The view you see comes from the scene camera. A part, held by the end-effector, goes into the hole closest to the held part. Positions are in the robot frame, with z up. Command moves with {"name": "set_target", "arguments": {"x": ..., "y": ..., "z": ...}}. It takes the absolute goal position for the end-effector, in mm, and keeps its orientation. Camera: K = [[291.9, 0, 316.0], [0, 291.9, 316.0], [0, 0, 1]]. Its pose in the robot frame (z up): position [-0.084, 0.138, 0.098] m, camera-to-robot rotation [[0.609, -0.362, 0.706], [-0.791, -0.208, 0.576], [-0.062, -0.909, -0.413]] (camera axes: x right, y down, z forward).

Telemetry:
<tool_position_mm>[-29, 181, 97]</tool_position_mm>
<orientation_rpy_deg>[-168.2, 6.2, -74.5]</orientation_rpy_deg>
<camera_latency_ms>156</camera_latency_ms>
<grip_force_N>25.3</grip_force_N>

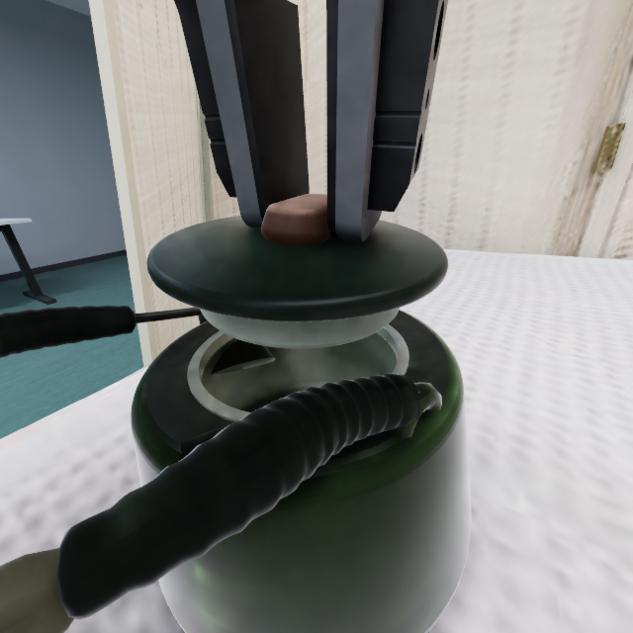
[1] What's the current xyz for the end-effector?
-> [-29, 181, 97]

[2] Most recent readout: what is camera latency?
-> 156 ms

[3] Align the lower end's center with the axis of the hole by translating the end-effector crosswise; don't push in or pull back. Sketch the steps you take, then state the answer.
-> Now at [-29, 181, 97]
Move by [2, 4, 0]
x: -29 + 2 = -27
y: 181 + 4 = 185
z: 97 + 0 = 97
So: {"name": "set_target", "arguments": {"x": -27, "y": 185, "z": 97}}

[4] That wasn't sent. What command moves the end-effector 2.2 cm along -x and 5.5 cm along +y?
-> {"name": "set_target", "arguments": {"x": -51, "y": 236, "z": 97}}
